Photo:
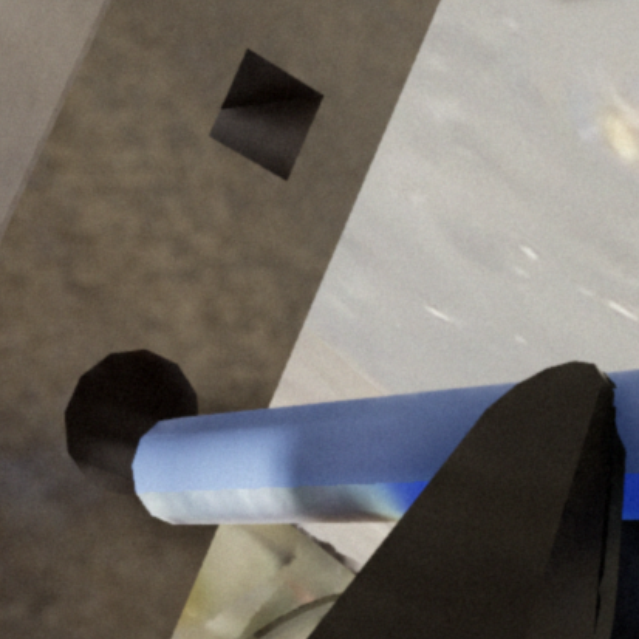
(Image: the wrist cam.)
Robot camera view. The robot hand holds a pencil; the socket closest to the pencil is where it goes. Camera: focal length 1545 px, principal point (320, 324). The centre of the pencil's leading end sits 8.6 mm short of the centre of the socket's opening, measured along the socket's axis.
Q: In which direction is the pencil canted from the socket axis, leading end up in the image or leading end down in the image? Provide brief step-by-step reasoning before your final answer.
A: Leading end at (177, 470)
30 mm back along its center line: (438, 455)
If it were straight, that would be at (384, 539)
The difference has a component of 97.0 px up in the image
At about 16.07 px/mm, that's 97.0 / 16.07 = 6.0 mm
Its rear end leans asin(6.0 / 30) = 12° that way, so its leading end points down in the image
So: down
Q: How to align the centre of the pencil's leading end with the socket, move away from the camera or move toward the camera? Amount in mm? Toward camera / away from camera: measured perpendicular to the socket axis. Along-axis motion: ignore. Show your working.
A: Leading end at (177, 470), socket at (133, 422)
Gap along the axis ≈ 8.6 mm
Pushed straight in, it lands at (134, 456)
Its miss has a component of 10.7 px away from the camera
Scale that way ≈ 10.99 px/mm
Offset = 10.7 / 10.99 = 1.0 mm
So: 1.0 mm toward
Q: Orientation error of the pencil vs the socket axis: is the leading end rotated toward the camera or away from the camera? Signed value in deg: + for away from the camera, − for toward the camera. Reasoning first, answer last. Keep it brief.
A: Leading end at (177, 470)
30 mm back along its center line: (438, 455)
If it were straight, that would be at (384, 539)
The difference has a component of 35.1 px away from the camera
At about 13.17 px/mm, that's 35.1 / 13.17 = 2.7 mm
Its rear end leans asin(2.7 / 30) = 5° that way, so its leading end points toward the camera
So: -5
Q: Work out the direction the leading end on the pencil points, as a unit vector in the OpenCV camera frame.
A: [-0.62, 0.11, 0.78]
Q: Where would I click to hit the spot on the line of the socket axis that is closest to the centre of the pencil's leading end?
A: (177, 434)
